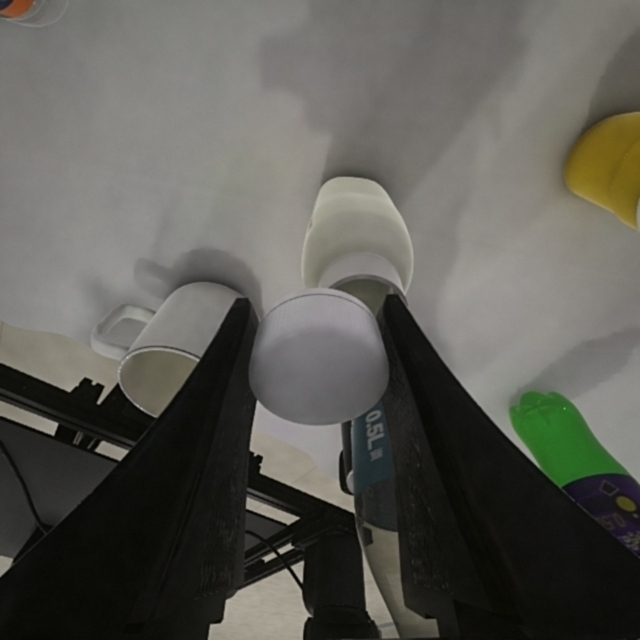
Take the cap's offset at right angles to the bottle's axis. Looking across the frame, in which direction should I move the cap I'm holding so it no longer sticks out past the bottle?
To the right.
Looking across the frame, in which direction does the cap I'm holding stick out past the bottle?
To the left.
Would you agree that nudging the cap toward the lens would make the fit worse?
Yes
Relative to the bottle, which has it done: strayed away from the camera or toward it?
toward
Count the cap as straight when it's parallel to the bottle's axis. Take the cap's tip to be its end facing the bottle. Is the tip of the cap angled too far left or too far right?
Too far left
